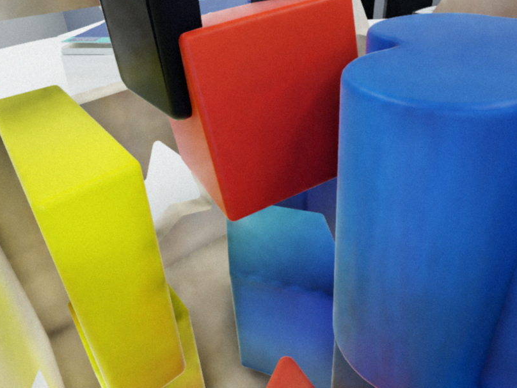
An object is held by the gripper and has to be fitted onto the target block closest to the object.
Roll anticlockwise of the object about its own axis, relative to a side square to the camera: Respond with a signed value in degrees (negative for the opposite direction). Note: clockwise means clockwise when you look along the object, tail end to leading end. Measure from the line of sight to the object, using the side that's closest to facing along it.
23

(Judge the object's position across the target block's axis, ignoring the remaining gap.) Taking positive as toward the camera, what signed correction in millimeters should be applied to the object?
-7.9 mm

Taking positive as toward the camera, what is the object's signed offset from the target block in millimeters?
+7.9 mm

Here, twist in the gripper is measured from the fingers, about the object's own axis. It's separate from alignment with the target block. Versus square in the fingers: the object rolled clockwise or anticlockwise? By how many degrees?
13° clockwise

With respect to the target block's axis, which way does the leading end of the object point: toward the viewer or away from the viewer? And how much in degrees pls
3° toward
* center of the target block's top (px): (277, 239)
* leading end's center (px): (265, 162)
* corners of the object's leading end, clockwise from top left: (180, 160), (287, 119), (371, 164), (231, 227)
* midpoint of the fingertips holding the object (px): (235, 70)
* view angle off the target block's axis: 46°
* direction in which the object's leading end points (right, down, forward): [0.20, 0.88, 0.42]
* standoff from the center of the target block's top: 29.9 mm
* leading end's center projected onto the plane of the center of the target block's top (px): (270, 262)
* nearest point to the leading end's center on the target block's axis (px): (274, 143)
